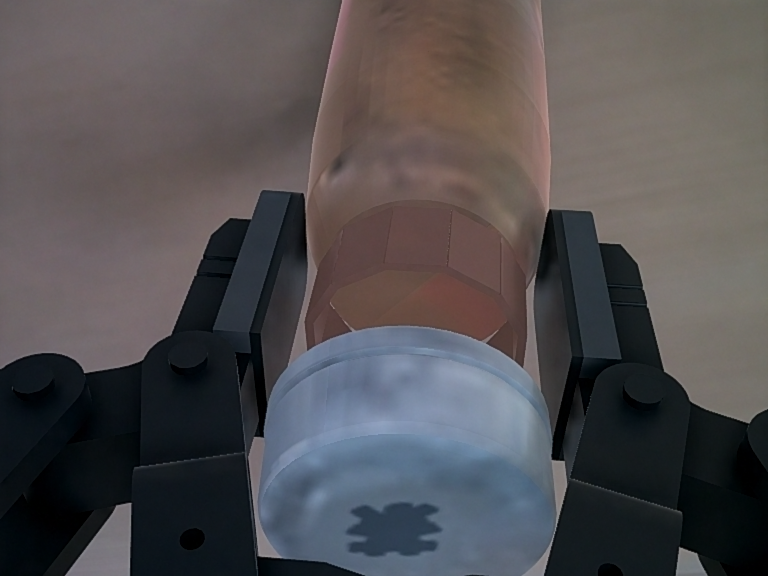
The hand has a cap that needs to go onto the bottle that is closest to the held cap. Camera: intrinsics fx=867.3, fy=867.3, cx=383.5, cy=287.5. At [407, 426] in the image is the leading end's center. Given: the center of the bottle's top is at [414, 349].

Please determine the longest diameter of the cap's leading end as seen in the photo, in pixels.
282 px
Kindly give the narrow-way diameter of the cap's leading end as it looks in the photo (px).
184 px
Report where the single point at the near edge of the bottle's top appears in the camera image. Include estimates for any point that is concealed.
[425, 262]
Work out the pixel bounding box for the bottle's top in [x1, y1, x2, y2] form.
[303, 263, 526, 424]
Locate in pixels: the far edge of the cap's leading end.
[396, 509]
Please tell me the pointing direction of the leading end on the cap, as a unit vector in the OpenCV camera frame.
[0.06, -0.65, 0.76]
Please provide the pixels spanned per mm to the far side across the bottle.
4.6
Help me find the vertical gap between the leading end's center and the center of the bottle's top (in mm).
13.7 mm
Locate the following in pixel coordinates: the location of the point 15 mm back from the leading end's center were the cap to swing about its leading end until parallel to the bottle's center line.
[396, 513]
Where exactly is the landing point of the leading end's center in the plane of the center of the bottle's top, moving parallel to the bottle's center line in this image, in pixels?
[415, 360]
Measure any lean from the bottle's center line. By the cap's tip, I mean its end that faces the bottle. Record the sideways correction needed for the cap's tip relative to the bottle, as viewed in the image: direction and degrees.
Right, 3.5°
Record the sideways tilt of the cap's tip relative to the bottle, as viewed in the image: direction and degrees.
Left, 3.5°
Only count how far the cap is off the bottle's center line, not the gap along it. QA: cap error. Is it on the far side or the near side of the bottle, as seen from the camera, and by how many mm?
Far side, 2.2 mm
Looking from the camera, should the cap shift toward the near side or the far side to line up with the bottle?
Near side
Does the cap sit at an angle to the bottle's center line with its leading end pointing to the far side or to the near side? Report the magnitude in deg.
near side, 0.2 degrees
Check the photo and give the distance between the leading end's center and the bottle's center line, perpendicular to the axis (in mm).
2.3 mm
